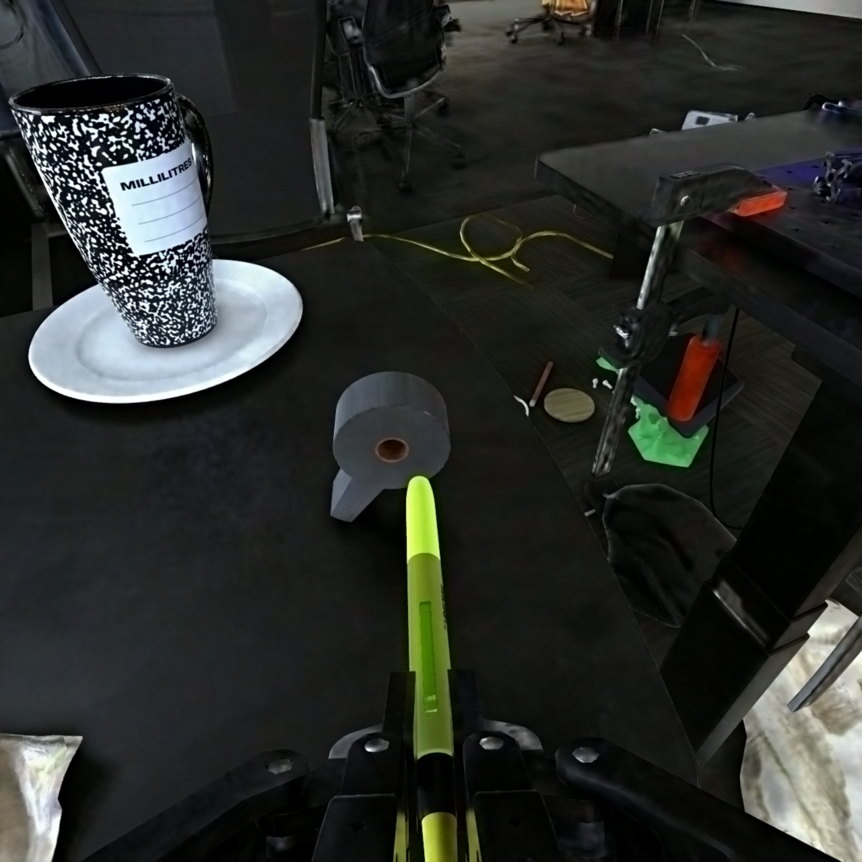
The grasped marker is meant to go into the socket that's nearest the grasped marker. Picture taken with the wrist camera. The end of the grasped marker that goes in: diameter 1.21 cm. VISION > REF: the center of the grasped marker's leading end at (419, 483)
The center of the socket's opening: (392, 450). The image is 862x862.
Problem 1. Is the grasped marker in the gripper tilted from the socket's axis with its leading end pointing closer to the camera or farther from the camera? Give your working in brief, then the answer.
If it were straight, the grasped marker would be seen about 47° from end-on
It's seen about 36° from end-on
Its rear end leans 47 - 36 = 11° closer to the camera, so its leading end points farther from the camera
=> Farther

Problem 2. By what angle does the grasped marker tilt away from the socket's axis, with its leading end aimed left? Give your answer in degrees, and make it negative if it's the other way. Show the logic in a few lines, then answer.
Leading end at (419, 483)
50 mm back along its center line: (423, 563)
If it were straight, that would be at (425, 579)
The difference has a component of 1.0 px left
At about 2.67 px/mm, that's 1.0 / 2.67 = 0.4 mm
Its rear end leans asin(0.4 / 50) = 0° that way
=> 0

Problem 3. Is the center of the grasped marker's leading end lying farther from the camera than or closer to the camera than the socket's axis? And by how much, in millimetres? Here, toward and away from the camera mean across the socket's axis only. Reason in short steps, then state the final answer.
Leading end at (419, 483), socket at (392, 450)
Gap along the axis ≈ 17.8 mm
Pushed straight in, it lands at (417, 455)
Its miss has a component of 5.9 px farther from the camera
Scale that way ≈ 1.55 px/mm
Offset = 5.9 / 1.55 = 3.8 mm
=> 3.8 mm farther
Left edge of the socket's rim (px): (377, 450)
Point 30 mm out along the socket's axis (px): (392, 499)
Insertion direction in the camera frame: [-0.06, -0.67, 0.74]
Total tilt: 11°
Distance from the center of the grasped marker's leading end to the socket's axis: 12.2 mm
